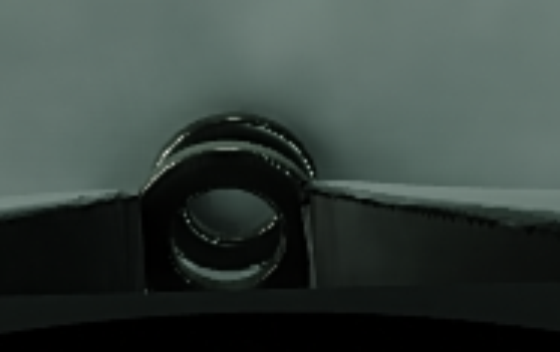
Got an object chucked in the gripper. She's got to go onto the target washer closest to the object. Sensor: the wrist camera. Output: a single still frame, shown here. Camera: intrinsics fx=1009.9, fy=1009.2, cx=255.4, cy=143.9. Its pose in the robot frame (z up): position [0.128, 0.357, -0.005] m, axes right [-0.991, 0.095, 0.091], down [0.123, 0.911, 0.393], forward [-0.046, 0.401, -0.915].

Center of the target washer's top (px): (234, 198)
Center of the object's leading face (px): (226, 231)
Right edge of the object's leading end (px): (325, 218)
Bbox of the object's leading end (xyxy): [127, 140, 325, 316]
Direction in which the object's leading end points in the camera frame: [-0.04, -0.38, 0.92]
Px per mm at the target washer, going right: 8.8
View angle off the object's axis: 27.2°
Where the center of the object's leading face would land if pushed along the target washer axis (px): (218, 171)
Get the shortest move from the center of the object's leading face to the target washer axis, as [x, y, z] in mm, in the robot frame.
[-1.4, 3.7, 0.0]
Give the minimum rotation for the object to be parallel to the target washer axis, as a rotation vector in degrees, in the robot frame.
[-1, -3, 0]
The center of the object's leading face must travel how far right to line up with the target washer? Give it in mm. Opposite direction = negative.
1.3
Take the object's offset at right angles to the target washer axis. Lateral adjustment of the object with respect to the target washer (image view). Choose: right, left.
Right
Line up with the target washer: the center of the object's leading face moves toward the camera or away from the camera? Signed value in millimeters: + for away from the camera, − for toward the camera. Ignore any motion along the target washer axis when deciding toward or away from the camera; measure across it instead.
3.7
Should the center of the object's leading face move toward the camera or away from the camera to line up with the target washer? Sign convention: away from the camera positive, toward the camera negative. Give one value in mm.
3.7
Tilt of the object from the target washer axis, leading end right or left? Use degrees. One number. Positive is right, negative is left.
3.0
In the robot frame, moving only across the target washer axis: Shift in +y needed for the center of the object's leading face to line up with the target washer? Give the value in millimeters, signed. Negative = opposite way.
3.7
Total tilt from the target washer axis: 3.3°
